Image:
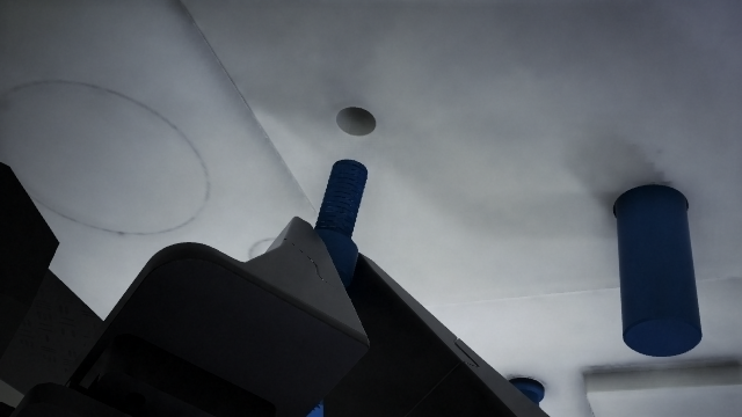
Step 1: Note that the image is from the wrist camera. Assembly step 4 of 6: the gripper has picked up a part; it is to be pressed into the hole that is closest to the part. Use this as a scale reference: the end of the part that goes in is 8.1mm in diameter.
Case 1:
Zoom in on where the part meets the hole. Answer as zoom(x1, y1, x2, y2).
zoom(230, 30, 490, 290)
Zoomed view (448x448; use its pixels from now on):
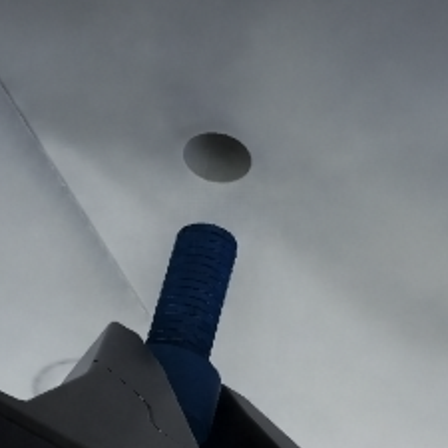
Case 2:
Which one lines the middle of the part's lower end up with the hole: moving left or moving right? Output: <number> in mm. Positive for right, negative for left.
-1.0
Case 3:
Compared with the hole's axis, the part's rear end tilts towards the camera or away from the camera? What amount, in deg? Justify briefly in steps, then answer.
Leading end at [207, 241]
20 mm back along its center line: [172, 370]
If it were straight, that would be at [182, 363]
The difference has a component of 9.6 px away from the camera
At about 4.87 px/mm, that's 9.6 / 4.87 = 2.0 mm
Its rear end leans asin(2.0 / 20) = 6° that way, so its leading end points towards the camera
Answer: away, 6°
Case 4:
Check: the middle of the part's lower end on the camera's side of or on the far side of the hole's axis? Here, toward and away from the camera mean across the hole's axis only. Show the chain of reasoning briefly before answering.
Leading end at [207, 241], hole at [216, 158]
Gap along the axis ≈ 10.4 mm
Pushed straight in, it lands at [219, 184]
Its miss has a component of 24.4 px away from the camera
Scale that way ≈ 5.24 px/mm
Offset = 24.4 / 5.24 = 4.7 mm
Answer: far side
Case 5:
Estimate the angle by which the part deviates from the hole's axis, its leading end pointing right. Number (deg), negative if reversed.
+3
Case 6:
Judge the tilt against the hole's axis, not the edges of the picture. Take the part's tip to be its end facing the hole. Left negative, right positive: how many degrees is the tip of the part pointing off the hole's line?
3°
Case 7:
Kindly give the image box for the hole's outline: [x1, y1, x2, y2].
[183, 133, 250, 183]
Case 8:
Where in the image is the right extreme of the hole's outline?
[250, 165]
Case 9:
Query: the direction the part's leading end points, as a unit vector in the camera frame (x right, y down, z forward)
[0.20, -0.81, 0.55]
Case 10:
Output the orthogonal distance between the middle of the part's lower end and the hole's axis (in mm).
4.8 mm
